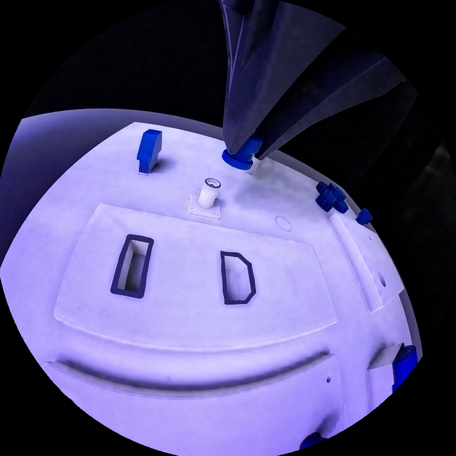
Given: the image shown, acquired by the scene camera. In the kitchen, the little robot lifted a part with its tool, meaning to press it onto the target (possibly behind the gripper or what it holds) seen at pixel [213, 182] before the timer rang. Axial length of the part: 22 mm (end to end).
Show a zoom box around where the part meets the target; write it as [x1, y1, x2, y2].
[170, 110, 270, 210]
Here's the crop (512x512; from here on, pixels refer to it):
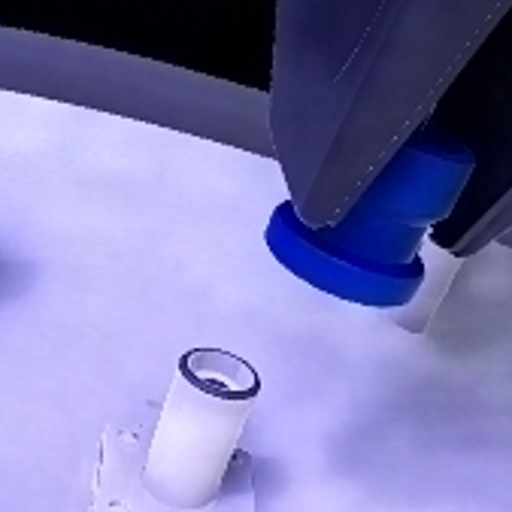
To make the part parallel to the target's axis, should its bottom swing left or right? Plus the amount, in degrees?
0°
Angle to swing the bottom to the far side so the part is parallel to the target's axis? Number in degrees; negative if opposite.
-1
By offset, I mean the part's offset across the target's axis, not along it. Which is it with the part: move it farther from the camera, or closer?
Move it closer to the camera, 1 mm.
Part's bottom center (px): (338, 266)
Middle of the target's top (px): (221, 369)
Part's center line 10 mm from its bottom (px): (384, 171)
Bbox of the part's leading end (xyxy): [261, 226, 412, 311]
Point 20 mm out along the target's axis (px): (295, 187)
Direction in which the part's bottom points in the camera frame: [-0.36, 0.62, 0.69]
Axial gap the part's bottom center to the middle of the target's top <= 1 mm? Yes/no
No
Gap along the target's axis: 14 mm
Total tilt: 1°
